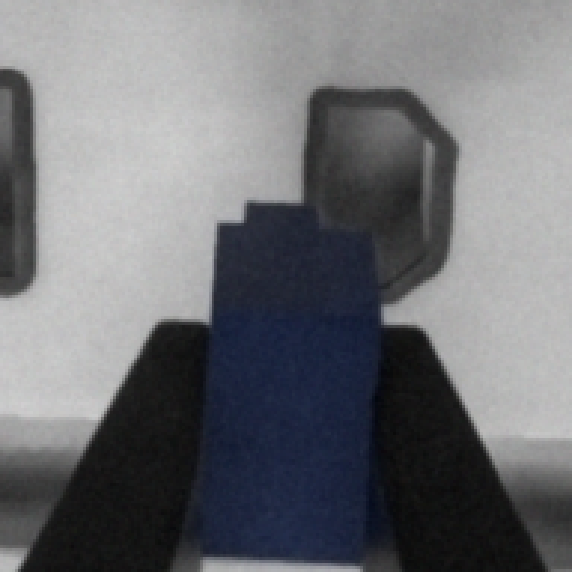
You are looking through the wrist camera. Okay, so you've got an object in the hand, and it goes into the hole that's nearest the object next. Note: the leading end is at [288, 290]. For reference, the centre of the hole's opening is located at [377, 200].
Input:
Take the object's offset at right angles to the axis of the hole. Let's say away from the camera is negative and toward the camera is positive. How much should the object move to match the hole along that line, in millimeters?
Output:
+1.9 mm

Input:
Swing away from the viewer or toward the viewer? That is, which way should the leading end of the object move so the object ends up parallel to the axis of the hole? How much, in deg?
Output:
Toward, 4°

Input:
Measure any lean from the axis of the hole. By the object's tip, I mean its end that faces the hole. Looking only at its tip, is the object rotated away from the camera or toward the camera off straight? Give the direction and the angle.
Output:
Away from the camera, 4°

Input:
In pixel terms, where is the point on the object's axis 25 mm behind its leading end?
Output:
[288, 430]

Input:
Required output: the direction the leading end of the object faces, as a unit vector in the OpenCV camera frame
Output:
[0.01, -0.32, 0.95]

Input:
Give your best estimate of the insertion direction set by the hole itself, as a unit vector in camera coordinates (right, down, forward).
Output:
[0.02, -0.39, 0.92]

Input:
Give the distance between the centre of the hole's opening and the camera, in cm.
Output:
18.3 cm

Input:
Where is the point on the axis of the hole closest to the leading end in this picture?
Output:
[382, 268]

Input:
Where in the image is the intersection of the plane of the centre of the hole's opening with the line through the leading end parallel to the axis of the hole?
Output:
[289, 221]
